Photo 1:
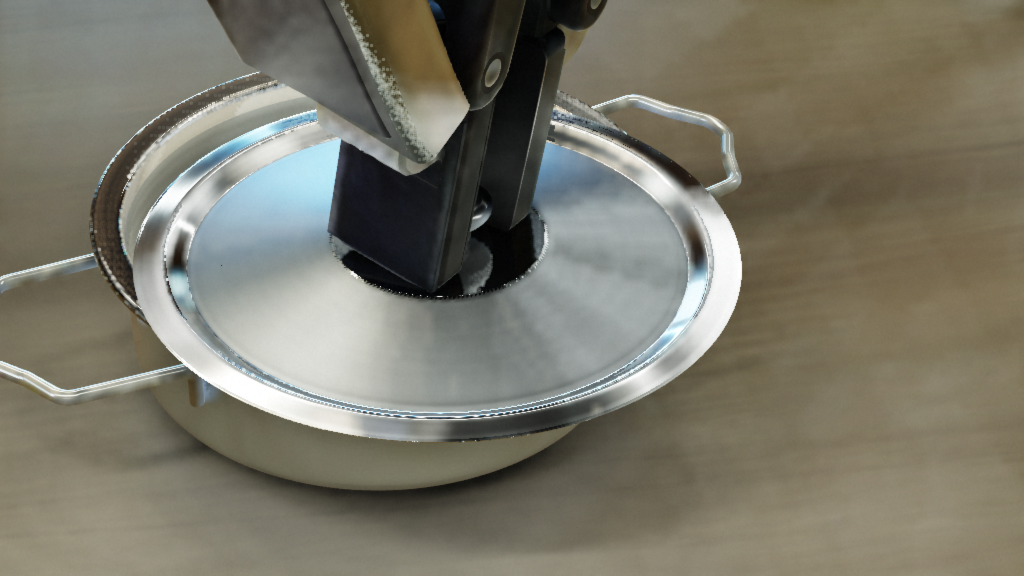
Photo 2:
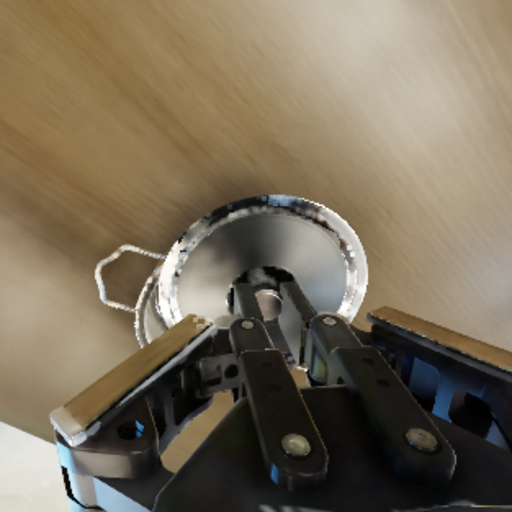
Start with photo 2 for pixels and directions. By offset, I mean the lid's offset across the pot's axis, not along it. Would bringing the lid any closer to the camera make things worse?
Yes
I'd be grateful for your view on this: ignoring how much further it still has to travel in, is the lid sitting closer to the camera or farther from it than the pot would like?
closer
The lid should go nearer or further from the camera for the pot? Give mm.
Further, 17.5 mm.
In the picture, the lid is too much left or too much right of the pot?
Too much right
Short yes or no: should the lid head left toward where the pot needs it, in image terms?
Yes
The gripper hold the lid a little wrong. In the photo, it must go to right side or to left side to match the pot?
Left side
